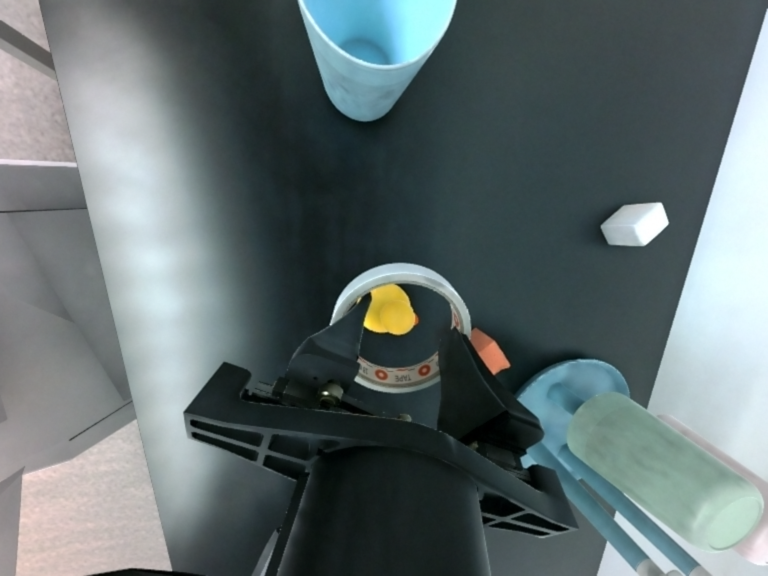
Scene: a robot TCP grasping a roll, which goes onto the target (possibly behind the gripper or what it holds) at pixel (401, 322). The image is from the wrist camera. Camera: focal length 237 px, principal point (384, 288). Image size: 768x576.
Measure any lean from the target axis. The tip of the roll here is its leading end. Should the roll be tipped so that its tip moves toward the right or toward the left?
Its tip should move toward the left.

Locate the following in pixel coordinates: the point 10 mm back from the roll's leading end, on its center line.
(399, 332)

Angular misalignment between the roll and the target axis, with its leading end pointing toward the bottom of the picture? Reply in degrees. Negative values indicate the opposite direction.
-11

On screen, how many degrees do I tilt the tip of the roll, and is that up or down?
11°, down

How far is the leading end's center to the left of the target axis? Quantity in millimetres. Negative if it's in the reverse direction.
7.3

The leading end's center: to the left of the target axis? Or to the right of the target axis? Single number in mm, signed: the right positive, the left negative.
-7.3

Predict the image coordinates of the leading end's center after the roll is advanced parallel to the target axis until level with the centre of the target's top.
(392, 316)

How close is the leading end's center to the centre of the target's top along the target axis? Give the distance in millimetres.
17.2 mm

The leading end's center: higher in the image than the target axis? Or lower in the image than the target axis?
higher

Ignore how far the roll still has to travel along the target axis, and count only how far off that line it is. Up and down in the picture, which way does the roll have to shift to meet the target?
Down

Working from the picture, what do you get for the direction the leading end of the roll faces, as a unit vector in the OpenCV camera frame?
[-0.04, -0.40, 0.92]

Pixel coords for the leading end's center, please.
(398, 324)
